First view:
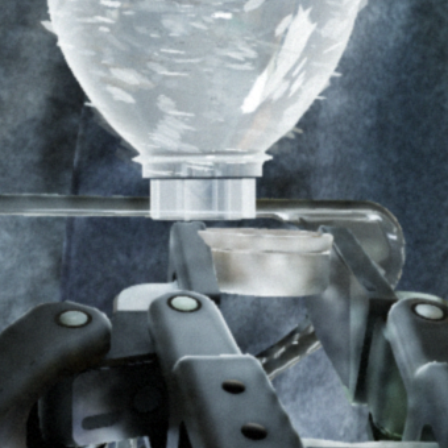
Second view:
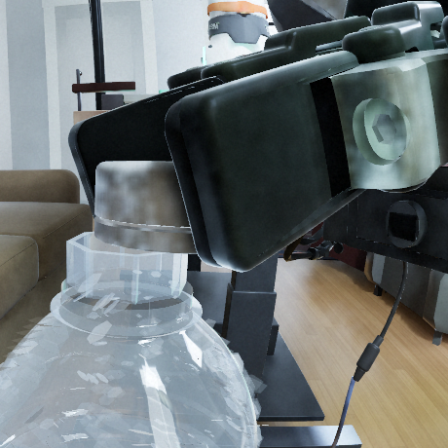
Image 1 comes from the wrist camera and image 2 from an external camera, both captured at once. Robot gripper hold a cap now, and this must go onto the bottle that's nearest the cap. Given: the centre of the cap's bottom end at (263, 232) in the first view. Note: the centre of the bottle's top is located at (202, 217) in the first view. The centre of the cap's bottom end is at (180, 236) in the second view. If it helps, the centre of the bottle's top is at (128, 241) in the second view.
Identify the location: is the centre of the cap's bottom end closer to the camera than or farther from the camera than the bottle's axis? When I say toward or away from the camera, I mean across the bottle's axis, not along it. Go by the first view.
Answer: closer
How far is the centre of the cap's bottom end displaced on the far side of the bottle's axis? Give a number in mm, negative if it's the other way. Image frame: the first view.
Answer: -1
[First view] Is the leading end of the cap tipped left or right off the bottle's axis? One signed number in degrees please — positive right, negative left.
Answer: 2
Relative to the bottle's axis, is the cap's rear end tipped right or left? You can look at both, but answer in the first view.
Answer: left
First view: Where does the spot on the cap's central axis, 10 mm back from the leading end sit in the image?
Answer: (261, 278)
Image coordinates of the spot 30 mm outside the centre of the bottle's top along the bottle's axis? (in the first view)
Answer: (202, 354)
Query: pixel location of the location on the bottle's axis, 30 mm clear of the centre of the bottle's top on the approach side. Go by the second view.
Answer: (126, 77)
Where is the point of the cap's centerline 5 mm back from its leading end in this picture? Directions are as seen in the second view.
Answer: (181, 205)
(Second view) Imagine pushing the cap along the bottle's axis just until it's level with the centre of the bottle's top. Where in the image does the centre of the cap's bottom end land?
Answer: (179, 255)
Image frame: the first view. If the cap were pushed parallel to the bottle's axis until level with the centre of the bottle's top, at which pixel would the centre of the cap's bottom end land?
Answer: (263, 217)
